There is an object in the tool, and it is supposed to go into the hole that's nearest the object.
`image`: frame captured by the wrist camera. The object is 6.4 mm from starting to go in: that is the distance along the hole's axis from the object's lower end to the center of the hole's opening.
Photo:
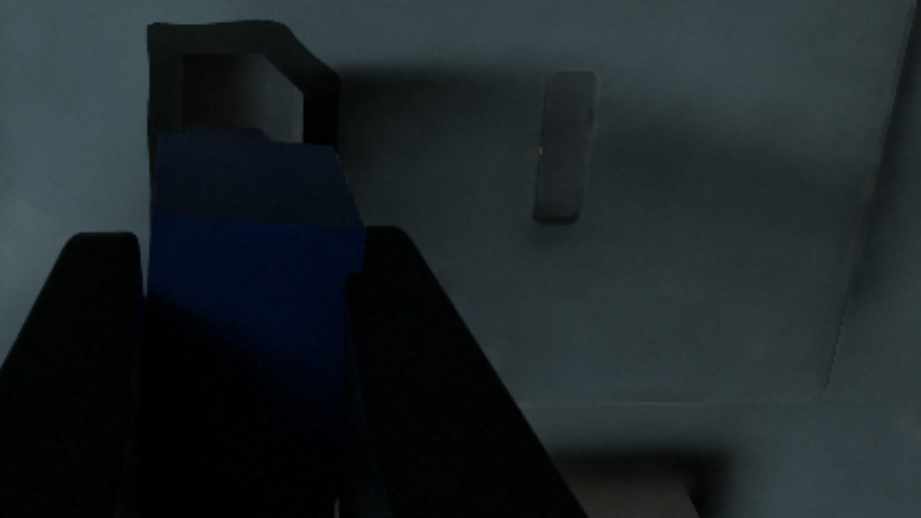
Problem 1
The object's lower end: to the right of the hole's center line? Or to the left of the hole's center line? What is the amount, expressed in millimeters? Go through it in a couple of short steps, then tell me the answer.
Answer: Leading end at (229,227), hole at (242,157)
Gap along the axis ≈ 6.4 mm
Pushed straight in, it lands at (227,189)
Its miss has a component of 17.5 px left
Scale that way ≈ 12.06 px/mm
Offset = 17.5 / 12.06 = 1.5 mm
Final answer: 1.5 mm left
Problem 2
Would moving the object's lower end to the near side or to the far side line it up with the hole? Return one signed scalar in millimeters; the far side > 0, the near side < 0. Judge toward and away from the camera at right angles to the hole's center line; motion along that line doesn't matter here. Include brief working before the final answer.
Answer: Leading end at (229,227), hole at (242,157)
Gap along the axis ≈ 6.4 mm
Pushed straight in, it lands at (227,189)
Its miss has a component of 31.3 px to the far side
Scale that way ≈ 10.81 px/mm
Offset = 31.3 / 10.81 = 2.9 mm
Final answer: -2.9
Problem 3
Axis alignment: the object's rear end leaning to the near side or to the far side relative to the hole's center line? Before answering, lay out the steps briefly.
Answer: Leading end at (229,227)
20 mm back along its center line: (234,343)
If it were straight, that would be at (236,381)
The difference has a component of 36.5 px to the near side
At about 13.28 px/mm, that's 36.5 / 13.28 = 2.7 mm
Its rear end leans asin(2.7 / 20) = 8° that way, so its leading end points to the far side
Final answer: Near side
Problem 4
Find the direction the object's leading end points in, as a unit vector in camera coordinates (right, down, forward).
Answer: [-0.05, -0.26, 0.97]
